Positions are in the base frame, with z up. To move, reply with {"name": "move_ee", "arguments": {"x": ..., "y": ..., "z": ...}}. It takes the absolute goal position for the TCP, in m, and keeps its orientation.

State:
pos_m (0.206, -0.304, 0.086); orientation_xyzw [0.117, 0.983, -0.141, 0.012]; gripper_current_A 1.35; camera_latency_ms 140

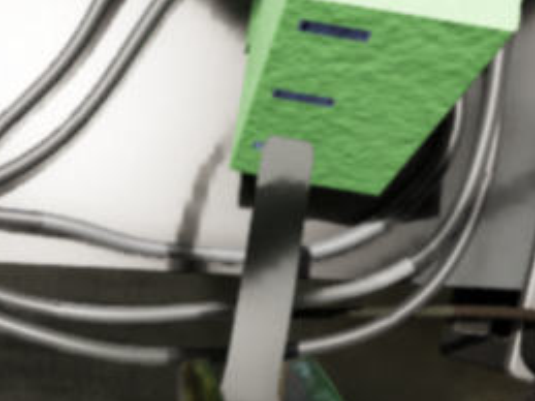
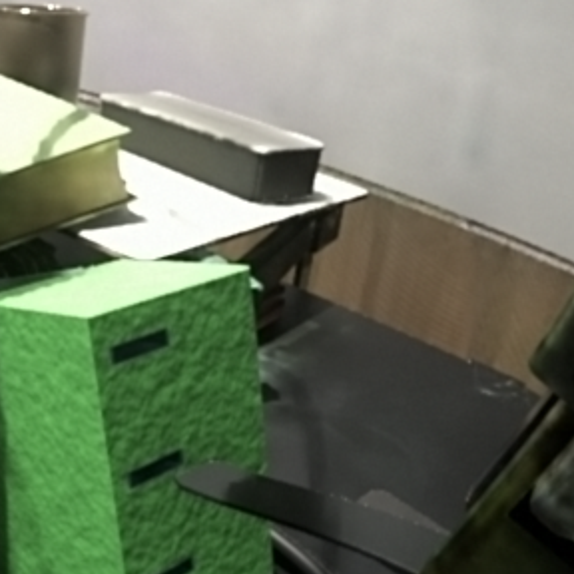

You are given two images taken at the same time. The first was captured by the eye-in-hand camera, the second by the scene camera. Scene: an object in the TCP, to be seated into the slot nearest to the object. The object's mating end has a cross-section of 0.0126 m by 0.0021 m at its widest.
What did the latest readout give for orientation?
[0.117, 0.983, -0.141, 0.012]
